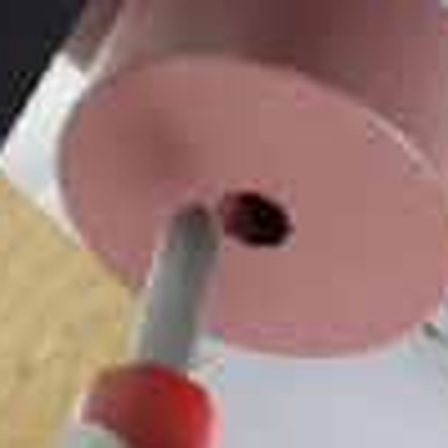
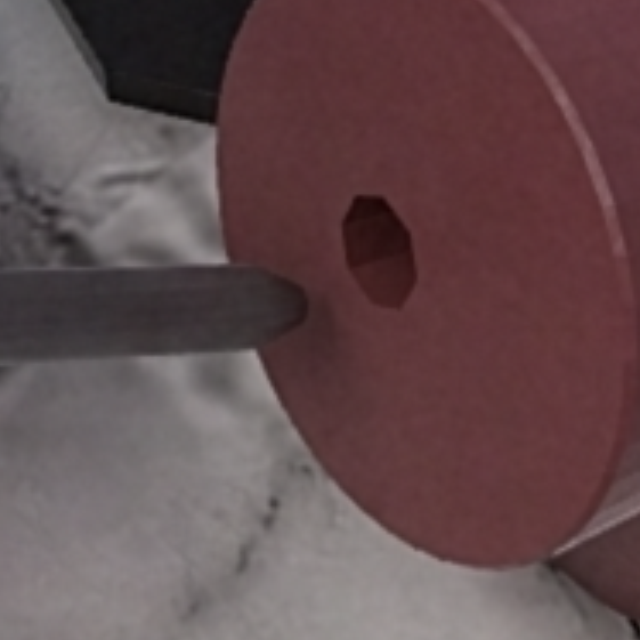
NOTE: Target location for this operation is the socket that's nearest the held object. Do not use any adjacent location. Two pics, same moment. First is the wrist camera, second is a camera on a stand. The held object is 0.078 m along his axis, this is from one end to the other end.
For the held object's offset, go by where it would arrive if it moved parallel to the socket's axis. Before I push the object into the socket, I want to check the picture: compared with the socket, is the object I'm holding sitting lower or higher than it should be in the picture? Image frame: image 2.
lower

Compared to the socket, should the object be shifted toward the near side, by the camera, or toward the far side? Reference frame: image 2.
Toward the near side, 6.8 mm.

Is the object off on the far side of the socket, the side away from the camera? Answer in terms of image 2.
Yes

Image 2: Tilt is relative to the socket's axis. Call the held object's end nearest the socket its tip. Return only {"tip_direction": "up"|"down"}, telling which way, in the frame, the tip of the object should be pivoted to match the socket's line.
{"tip_direction": "up"}
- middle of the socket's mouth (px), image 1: (252, 220)
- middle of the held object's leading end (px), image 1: (197, 212)
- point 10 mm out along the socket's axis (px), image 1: (229, 276)
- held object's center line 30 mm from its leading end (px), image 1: (158, 375)
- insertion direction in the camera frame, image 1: [0.27, -0.71, 0.65]
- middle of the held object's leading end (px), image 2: (301, 304)
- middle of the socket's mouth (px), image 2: (377, 251)
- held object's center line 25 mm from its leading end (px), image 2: (23, 315)
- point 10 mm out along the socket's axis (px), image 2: (281, 280)
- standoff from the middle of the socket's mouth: 4.6 mm
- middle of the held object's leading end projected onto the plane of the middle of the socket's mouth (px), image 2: (343, 291)
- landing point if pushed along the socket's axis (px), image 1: (208, 186)
